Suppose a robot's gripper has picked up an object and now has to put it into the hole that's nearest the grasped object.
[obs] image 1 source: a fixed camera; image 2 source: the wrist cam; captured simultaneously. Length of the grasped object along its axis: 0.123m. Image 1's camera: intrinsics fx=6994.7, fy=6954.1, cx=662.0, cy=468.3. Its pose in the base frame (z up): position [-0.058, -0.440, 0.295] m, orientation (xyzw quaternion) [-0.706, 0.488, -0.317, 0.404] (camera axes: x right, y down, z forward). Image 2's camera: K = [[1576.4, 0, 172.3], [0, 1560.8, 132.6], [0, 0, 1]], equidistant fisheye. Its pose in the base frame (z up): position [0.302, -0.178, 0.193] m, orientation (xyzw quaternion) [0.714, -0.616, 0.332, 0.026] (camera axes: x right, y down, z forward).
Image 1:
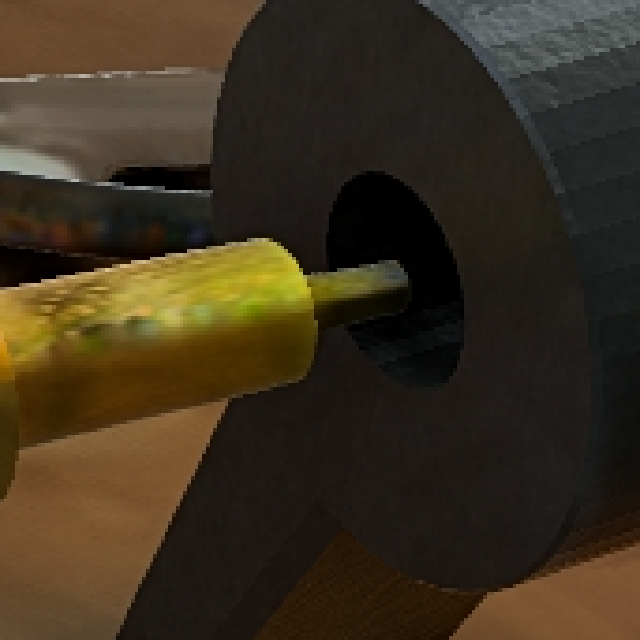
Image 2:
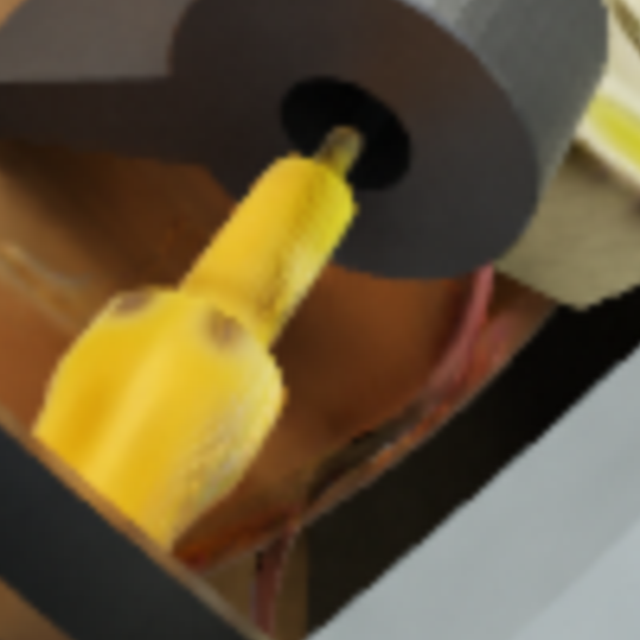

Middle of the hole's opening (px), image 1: (394, 283)
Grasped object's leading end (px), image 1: (395, 286)
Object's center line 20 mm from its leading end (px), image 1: (174, 333)
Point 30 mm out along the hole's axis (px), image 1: (64, 382)
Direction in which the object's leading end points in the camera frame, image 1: [0.79, -0.19, 0.58]
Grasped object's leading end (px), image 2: (346, 139)
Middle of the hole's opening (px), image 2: (344, 135)
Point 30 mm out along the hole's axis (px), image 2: (229, 306)
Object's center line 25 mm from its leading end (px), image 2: (258, 272)
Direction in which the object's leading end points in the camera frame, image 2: [0.46, -0.58, 0.67]
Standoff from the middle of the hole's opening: 0 mm
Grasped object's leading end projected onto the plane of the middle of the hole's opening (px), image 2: (347, 138)
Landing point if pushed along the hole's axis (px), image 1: (398, 285)

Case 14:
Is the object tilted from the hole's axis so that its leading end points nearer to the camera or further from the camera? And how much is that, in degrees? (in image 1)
1.2° further

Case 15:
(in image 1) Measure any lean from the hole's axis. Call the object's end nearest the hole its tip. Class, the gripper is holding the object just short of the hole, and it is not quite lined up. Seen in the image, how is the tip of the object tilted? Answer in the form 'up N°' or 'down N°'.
down 4.0°
